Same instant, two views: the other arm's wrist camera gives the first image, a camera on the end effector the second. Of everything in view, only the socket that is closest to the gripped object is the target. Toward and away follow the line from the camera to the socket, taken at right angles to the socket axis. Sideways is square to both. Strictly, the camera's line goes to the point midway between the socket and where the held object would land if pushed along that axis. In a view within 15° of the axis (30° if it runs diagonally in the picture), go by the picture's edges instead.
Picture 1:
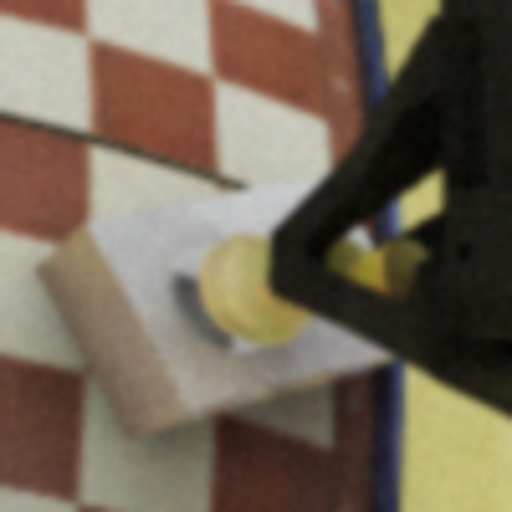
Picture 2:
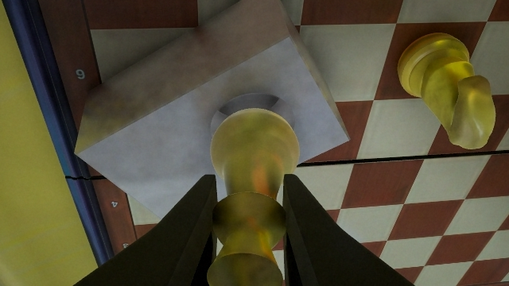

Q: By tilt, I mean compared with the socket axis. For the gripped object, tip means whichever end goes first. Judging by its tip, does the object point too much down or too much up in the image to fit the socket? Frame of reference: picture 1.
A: up
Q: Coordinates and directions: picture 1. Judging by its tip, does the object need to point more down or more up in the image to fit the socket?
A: down
